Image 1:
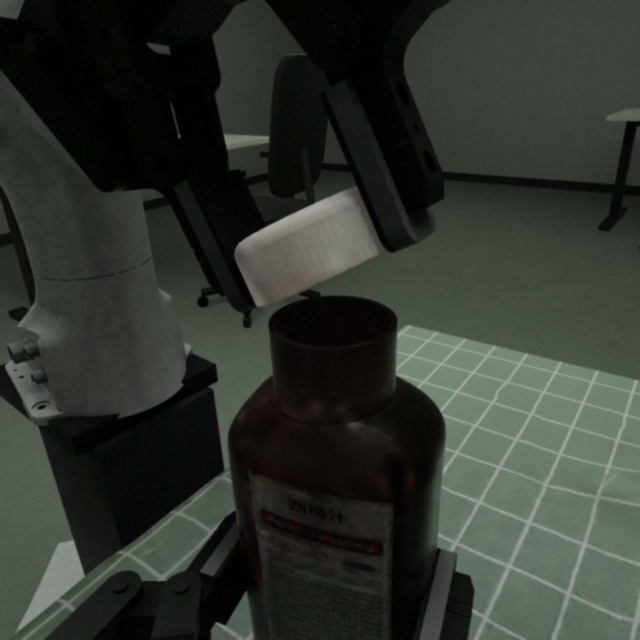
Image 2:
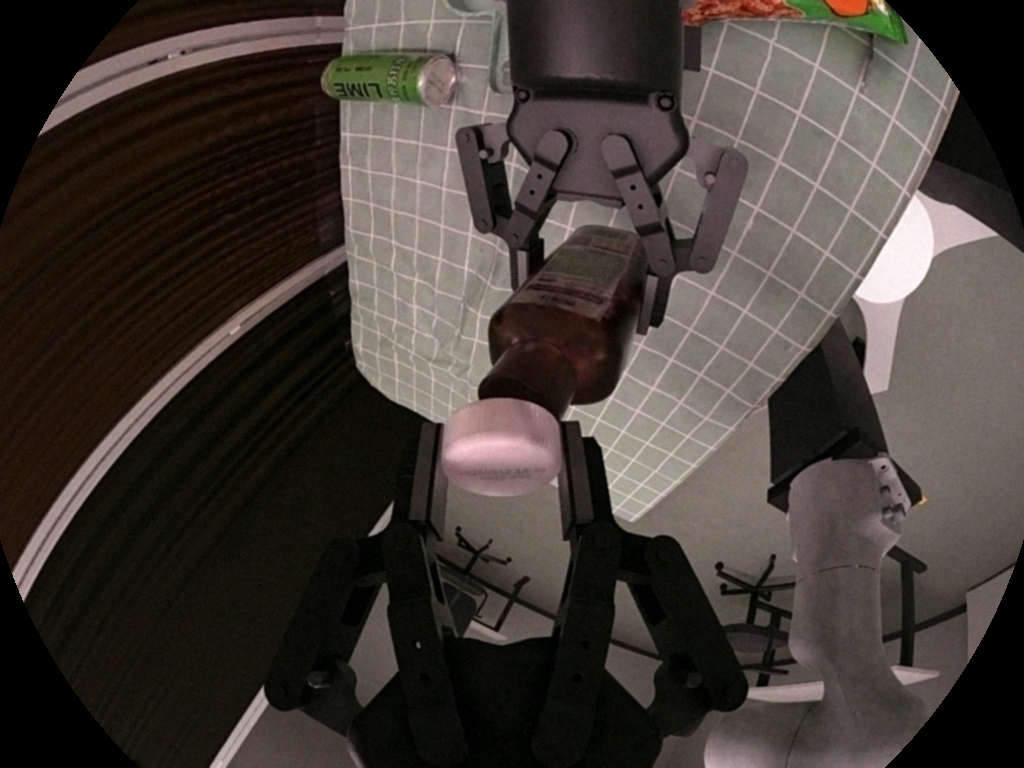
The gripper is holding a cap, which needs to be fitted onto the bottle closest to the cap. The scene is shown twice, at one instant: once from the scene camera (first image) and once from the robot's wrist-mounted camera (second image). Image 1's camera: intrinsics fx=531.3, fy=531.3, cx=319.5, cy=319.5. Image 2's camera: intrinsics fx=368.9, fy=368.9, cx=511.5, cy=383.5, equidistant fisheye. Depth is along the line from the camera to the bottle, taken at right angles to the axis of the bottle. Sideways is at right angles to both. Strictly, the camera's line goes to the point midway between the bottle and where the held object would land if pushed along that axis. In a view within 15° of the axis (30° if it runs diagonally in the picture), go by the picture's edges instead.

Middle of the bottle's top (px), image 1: [332, 319]
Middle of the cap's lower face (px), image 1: [330, 272]
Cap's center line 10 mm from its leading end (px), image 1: [314, 237]
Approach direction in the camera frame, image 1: [0.04, 0.91, 0.42]
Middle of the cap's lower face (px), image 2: [501, 433]
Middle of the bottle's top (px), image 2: [517, 409]
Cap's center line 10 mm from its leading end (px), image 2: [501, 457]
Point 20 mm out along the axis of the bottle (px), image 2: [492, 447]
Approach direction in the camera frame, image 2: [0.44, -0.63, 0.64]
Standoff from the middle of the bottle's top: 0.013 m
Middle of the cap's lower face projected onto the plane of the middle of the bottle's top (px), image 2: [517, 408]
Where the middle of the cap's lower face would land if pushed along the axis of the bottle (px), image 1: [331, 319]
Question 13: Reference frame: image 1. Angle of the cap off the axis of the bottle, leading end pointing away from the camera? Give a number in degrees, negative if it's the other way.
-15
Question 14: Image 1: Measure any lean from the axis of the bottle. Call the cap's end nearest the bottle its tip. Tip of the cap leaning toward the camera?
Yes
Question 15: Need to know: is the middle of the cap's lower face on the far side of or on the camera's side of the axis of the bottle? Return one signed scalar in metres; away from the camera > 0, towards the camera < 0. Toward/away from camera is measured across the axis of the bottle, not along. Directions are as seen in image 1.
0.000
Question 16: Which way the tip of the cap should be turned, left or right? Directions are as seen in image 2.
It should be turned to the right.
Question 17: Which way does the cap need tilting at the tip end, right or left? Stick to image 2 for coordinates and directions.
Right
